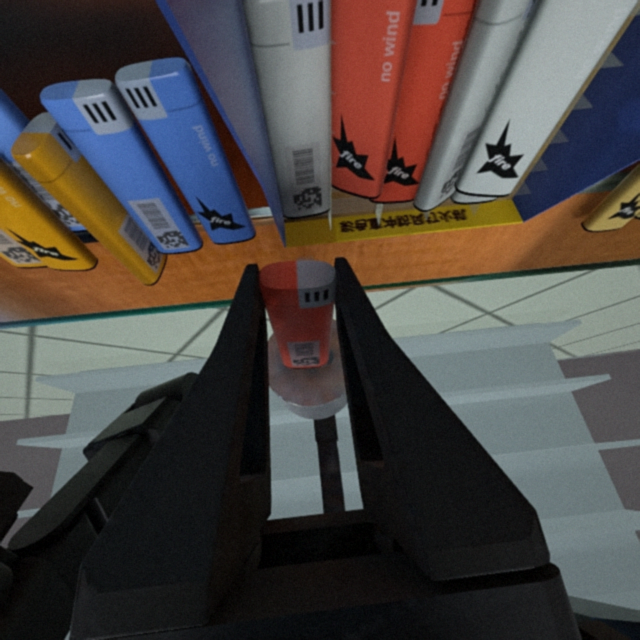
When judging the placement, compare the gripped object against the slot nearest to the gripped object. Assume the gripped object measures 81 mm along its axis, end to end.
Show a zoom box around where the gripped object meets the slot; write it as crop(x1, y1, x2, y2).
crop(220, 290, 350, 420)
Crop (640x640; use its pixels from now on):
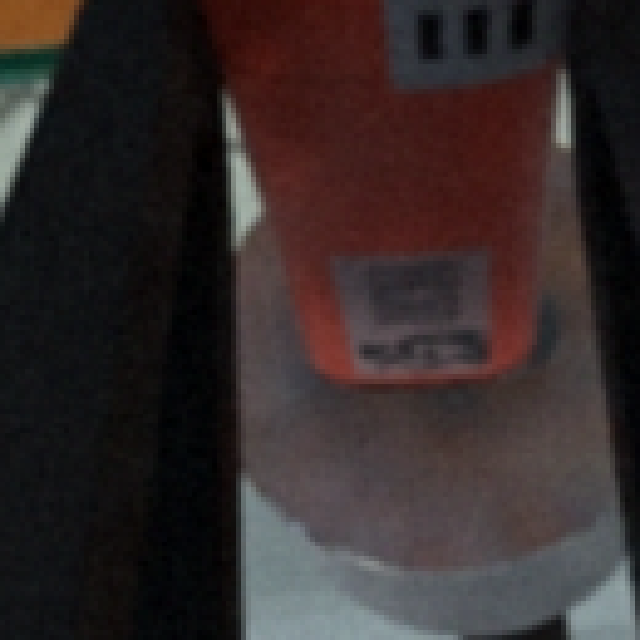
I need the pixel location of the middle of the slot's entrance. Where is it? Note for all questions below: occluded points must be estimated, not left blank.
(446, 331)
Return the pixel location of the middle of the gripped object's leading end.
(421, 338)
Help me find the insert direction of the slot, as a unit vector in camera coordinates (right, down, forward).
[0.05, 0.43, 0.90]
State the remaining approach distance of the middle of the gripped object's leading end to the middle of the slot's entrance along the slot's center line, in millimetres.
5.6 mm
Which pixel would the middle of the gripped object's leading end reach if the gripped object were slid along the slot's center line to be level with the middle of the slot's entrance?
(425, 354)
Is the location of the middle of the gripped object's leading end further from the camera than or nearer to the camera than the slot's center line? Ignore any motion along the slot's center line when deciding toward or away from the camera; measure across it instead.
Nearer
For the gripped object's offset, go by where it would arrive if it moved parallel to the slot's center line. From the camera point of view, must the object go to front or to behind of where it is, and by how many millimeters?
To behind, 2.0 mm
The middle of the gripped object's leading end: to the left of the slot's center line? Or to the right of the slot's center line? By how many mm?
2.9 mm left
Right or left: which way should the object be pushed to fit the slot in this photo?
It should be pushed to the right.
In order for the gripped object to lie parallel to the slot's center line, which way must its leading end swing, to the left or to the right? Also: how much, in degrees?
3° right
